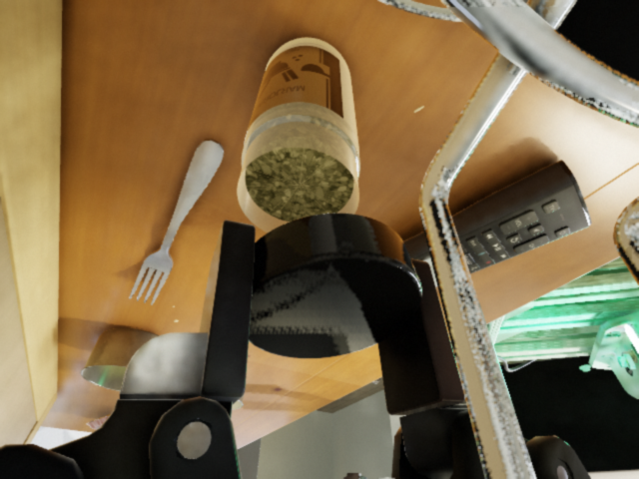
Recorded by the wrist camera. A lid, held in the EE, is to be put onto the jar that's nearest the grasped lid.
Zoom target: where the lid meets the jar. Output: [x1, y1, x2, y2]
[160, 90, 490, 420]
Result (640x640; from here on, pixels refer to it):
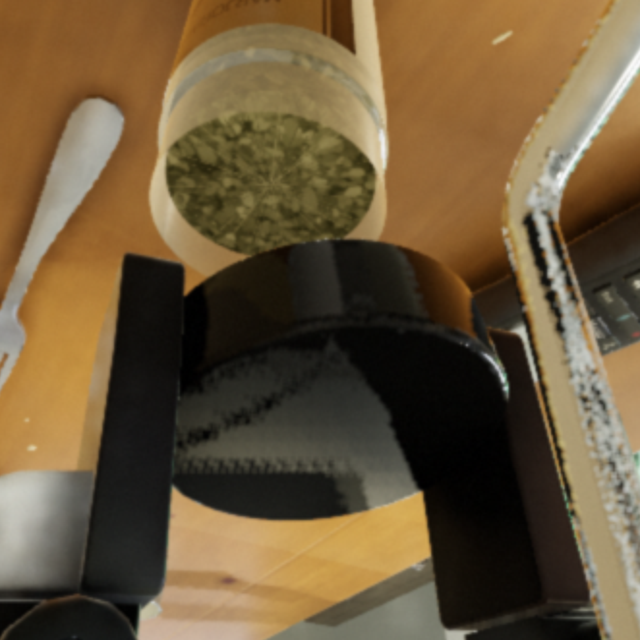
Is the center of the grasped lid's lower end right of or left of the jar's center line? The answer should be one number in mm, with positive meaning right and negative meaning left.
8.5
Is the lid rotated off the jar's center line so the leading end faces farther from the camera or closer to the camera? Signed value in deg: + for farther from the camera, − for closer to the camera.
2
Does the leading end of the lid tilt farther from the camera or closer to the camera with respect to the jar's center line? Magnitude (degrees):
2° farther
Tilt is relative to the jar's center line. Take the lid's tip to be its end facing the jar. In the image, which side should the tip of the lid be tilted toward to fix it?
Right
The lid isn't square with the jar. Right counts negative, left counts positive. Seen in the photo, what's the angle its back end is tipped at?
-8°
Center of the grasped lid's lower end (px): (318, 360)
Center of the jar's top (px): (271, 184)
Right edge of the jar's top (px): (376, 189)
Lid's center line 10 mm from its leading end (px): (329, 422)
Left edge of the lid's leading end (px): (151, 373)
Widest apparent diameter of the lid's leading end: 331 px
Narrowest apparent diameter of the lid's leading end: 205 px
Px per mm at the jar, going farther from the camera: 4.5
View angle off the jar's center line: 39°
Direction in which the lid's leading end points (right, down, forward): [-0.14, -0.71, 0.69]
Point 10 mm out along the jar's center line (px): (267, 222)
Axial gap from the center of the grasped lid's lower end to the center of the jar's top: 37.3 mm
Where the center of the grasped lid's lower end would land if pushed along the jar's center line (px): (319, 188)
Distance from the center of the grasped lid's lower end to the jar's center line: 8.5 mm
